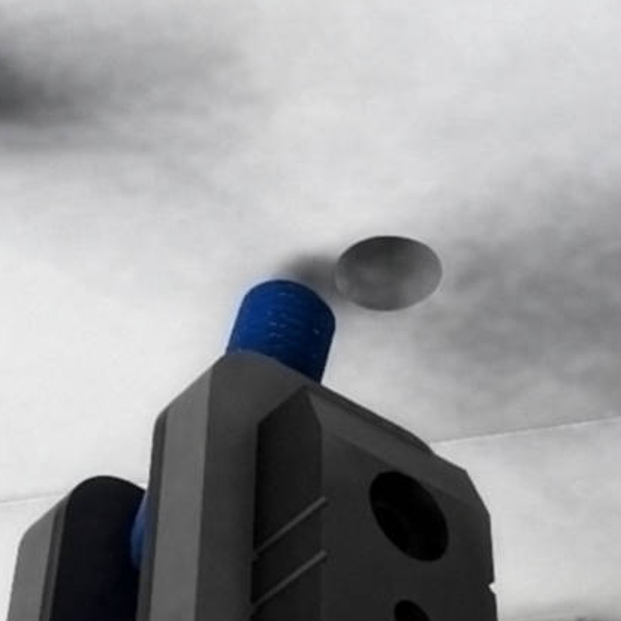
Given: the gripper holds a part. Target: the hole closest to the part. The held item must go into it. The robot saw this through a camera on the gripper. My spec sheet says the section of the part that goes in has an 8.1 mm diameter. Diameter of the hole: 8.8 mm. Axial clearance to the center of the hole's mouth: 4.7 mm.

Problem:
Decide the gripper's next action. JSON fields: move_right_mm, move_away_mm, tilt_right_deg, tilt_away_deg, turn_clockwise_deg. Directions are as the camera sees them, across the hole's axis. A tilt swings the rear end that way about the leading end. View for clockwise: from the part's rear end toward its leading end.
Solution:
{"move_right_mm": 8.4, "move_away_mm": 0.3, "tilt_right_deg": 10, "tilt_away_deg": 8, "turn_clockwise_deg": 0}
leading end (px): (288, 316)
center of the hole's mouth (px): (388, 274)
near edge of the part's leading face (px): (287, 276)
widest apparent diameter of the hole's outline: 106 px
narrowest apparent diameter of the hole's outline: 73 px
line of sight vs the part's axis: 40 deg
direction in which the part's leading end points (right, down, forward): [0.19, -0.62, 0.76]
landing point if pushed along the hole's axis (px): (288, 274)
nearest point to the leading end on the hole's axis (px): (390, 316)
